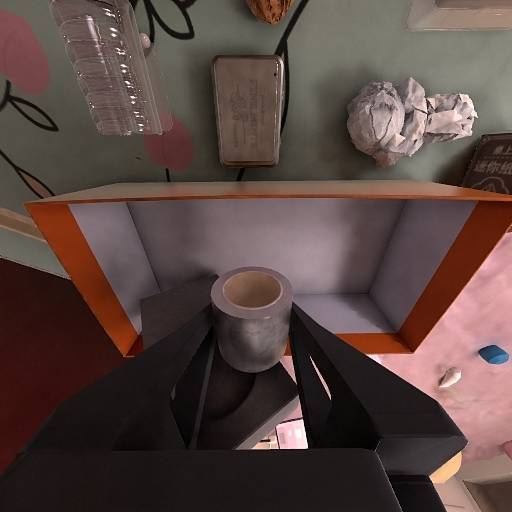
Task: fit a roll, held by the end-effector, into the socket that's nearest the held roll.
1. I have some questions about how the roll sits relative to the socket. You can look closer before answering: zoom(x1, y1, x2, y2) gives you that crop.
zoom(80, 220, 340, 480)
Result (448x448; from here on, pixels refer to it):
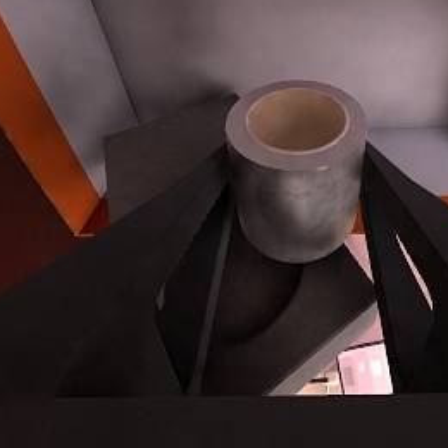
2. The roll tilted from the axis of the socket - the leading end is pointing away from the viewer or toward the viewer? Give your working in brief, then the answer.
If it were straight, the roll would be seen about 34° from end-on
It's seen about 37° from end-on
Its tail end leans 37 - 34 = 3° away from the viewer, so its leading end points toward the viewer
Answer: toward
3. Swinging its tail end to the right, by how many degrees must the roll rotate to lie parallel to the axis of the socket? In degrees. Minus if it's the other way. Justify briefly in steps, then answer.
Leading end at [297, 202]
30 mm back along its center line: [297, 145]
If it were straight, that would be at [296, 148]
The difference has a component of 0.9 px to the right
At about 2.89 px/mm, that's 0.9 / 2.89 = 0.3 mm
Its tail end leans asin(0.3 / 30) = 1° that way, so its leading end points to the left
Answer: -1
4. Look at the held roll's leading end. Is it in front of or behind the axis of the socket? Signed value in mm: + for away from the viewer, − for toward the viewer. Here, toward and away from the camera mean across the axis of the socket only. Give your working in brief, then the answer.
Leading end at [297, 202], socket at [233, 251]
Gap along the axis ≈ 4.6 mm
Pushed straight in, it lands at [297, 209]
Its miss has a component of 28.3 px away from the viewer
Scale that way ≈ 2.58 px/mm
Offset = 28.3 / 2.58 = 11.0 mm
Answer: 11.0
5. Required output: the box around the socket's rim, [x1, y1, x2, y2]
[154, 188, 304, 347]
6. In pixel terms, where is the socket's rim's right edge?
[304, 236]
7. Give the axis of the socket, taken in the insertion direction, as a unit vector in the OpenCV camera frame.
[0.00, 0.86, 0.52]
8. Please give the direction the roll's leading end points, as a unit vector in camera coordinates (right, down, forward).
[0.00, 0.88, 0.47]
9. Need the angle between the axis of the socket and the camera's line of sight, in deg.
29 degrees
